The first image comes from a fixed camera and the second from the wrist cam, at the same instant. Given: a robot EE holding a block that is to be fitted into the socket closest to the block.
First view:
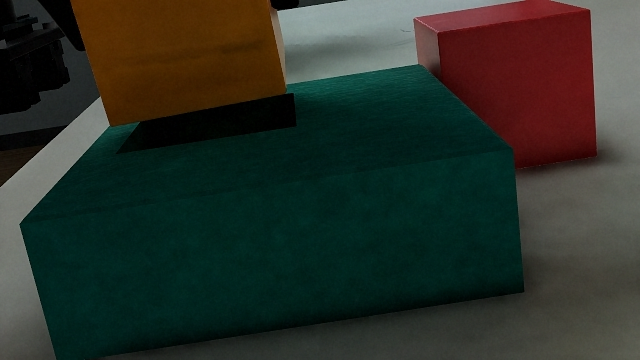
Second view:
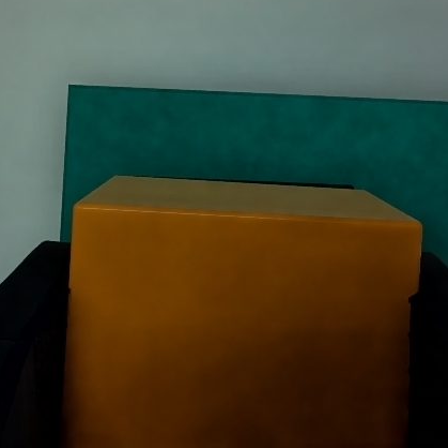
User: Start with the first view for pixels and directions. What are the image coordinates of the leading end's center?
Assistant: (205, 84)
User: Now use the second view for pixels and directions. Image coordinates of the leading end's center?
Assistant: (233, 307)
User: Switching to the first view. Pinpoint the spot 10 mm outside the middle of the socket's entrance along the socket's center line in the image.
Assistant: (205, 80)
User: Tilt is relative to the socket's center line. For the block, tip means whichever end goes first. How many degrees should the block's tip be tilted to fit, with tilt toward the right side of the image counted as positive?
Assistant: -3°
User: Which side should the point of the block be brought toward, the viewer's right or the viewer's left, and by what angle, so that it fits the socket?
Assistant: The viewer's left, 3°
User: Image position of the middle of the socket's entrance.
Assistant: (213, 120)
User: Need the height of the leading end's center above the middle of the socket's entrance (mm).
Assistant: 9.3
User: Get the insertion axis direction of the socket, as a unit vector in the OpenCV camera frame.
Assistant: [0.15, 0.95, 0.29]
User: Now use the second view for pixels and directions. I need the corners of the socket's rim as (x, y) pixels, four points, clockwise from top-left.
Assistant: (115, 174), (355, 185), (349, 429), (103, 420)
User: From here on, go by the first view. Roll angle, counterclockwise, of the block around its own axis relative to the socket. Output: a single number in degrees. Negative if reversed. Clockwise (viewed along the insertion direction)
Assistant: -1
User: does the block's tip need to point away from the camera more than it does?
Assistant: no
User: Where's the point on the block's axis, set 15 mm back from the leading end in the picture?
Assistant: (189, 24)
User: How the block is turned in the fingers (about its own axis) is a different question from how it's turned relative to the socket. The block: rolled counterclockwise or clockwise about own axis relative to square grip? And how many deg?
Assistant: 1° clockwise
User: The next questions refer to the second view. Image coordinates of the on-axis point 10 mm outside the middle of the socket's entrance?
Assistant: (235, 306)
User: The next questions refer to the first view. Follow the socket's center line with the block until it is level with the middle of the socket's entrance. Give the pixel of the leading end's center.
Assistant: (212, 120)
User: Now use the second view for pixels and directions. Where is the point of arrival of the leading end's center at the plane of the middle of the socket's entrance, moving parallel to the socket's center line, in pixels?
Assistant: (229, 302)
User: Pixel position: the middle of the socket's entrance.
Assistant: (231, 300)
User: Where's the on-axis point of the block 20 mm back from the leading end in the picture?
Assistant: (234, 340)
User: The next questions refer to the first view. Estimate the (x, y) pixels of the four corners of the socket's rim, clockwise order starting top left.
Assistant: (145, 115), (294, 92), (296, 126), (115, 154)
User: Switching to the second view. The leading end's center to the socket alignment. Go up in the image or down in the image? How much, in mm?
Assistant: 0.3 mm up
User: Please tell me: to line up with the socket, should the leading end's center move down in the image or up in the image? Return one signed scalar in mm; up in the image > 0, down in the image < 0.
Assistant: 0.3
